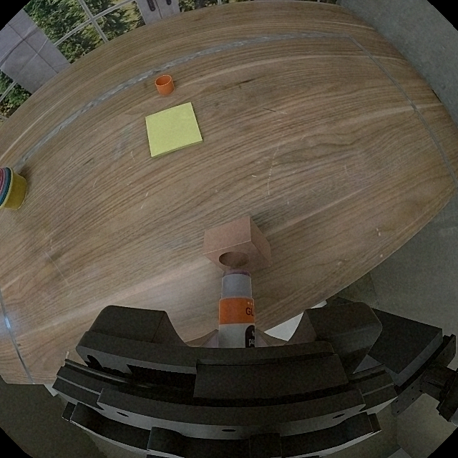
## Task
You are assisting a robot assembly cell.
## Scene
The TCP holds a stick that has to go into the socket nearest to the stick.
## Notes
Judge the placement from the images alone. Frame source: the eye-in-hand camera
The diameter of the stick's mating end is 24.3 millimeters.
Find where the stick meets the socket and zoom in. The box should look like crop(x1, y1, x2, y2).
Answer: crop(140, 240, 310, 410)
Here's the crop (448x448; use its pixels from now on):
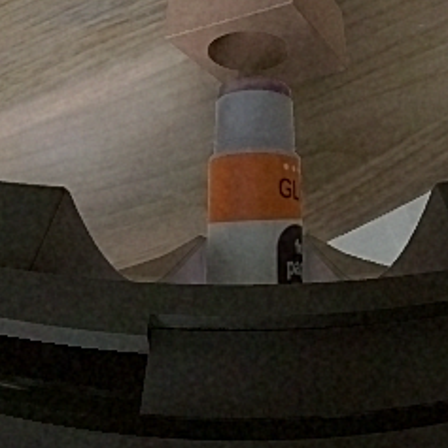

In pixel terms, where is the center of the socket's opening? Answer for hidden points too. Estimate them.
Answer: (248, 52)

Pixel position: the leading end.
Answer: (253, 87)

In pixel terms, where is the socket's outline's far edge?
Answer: (248, 71)

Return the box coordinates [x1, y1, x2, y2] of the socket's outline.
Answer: [207, 31, 289, 71]

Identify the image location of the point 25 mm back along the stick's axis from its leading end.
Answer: (254, 162)

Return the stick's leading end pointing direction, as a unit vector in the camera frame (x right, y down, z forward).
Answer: [0.01, -0.83, 0.57]

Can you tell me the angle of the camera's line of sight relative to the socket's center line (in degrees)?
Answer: 60.6

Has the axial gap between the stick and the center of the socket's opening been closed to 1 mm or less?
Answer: No

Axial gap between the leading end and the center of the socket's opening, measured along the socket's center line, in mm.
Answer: 13.0 mm

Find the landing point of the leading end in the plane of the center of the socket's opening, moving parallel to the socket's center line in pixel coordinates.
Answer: (253, 52)

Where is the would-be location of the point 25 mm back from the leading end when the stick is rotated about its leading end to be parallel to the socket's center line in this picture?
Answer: (253, 160)

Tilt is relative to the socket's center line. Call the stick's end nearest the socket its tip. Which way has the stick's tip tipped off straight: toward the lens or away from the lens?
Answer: Toward the lens, by 3.4°.

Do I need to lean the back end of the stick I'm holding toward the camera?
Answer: Yes.

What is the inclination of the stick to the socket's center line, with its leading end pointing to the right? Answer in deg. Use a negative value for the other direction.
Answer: -0.3
